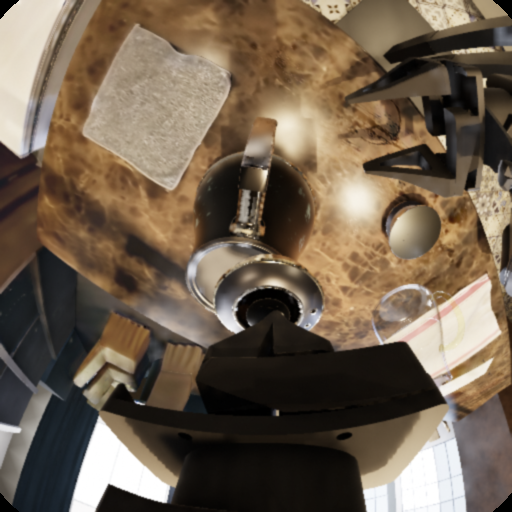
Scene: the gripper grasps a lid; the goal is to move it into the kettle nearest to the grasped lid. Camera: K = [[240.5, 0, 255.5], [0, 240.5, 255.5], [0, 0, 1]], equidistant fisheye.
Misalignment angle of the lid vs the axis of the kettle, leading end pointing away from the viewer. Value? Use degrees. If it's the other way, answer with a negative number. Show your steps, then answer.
If it were straight, the lid would be seen about 45° from end-on
It's seen about 39° from end-on
Its back end leans 45 - 39 = 6° toward the viewer, so its leading end points away from the viewer
Final answer: 6
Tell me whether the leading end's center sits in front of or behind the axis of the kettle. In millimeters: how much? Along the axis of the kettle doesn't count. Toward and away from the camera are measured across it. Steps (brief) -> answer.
Leading end at (269, 293), kettle at (238, 287)
Gap along the axis ≈ 12.9 mm
Pushed straight in, it lands at (269, 282)
Its miss has a component of 9.3 px toward the viewer
Scale that way ≈ 0.9 px/mm
Offset = 9.3 / 0.9 = 10.3 mm
Final answer: In front, 10.3 mm
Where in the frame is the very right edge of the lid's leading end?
(314, 299)
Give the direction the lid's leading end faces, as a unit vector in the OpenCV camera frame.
[0.07, -0.50, 0.86]
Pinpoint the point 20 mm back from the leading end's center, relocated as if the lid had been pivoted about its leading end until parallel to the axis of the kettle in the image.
(267, 314)
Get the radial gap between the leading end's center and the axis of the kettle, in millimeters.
26.5 mm
